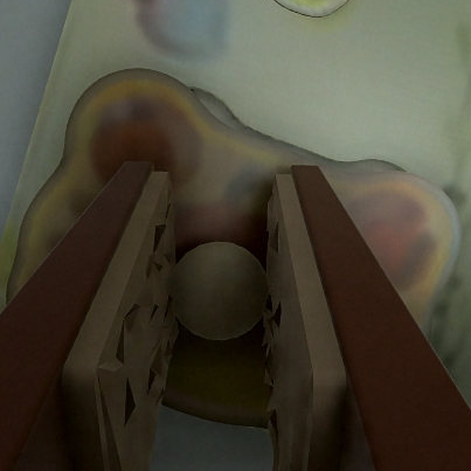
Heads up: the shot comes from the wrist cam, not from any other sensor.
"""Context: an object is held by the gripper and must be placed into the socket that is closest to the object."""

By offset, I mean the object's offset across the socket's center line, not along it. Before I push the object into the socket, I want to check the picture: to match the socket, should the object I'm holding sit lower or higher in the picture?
higher

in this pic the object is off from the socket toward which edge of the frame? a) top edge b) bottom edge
b

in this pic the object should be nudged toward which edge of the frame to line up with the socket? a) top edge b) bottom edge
a

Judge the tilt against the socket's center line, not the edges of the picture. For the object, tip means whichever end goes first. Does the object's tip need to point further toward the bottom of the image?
No

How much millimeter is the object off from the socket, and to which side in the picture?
4.0 mm to the left

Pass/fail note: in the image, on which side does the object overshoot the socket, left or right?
Left
